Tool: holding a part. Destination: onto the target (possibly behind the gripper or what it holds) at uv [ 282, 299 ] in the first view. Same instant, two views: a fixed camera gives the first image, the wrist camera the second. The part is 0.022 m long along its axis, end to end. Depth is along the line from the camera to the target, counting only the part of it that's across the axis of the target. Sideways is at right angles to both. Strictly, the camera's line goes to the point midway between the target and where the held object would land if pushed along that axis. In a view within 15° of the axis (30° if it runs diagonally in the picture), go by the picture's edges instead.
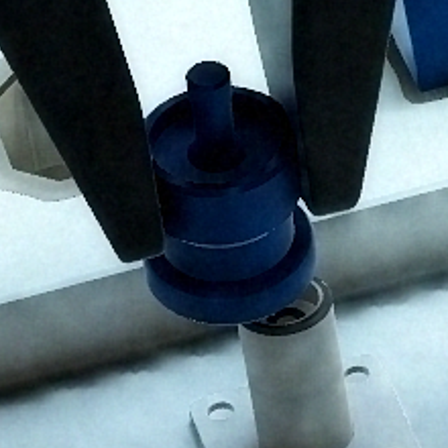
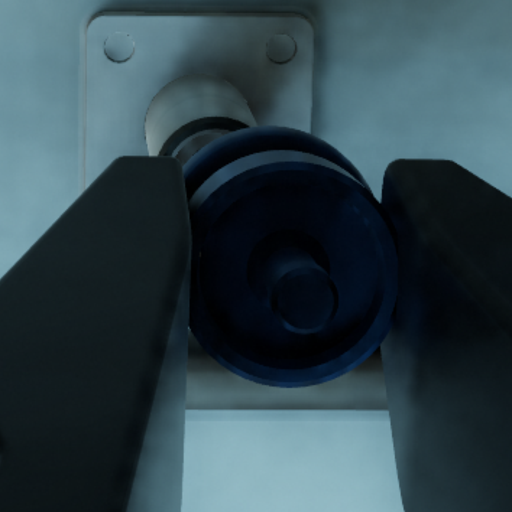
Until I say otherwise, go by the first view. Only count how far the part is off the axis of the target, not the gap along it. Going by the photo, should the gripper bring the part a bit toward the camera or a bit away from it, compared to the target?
A bit toward the camera, 2.7 mm.
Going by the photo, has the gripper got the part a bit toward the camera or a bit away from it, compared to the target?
A bit away from the camera, 2.7 mm.
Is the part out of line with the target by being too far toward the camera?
No
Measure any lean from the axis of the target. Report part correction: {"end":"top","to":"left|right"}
{"end":"top","to":"left"}
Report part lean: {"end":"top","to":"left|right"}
{"end":"top","to":"right"}
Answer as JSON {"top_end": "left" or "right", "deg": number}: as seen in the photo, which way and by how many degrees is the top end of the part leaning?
{"top_end": "right", "deg": 2}
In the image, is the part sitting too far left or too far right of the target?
Left
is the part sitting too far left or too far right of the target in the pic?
too far left
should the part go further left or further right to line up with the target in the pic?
further right
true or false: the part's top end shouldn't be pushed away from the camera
false
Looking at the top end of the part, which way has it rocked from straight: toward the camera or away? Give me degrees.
Toward the camera, 7°
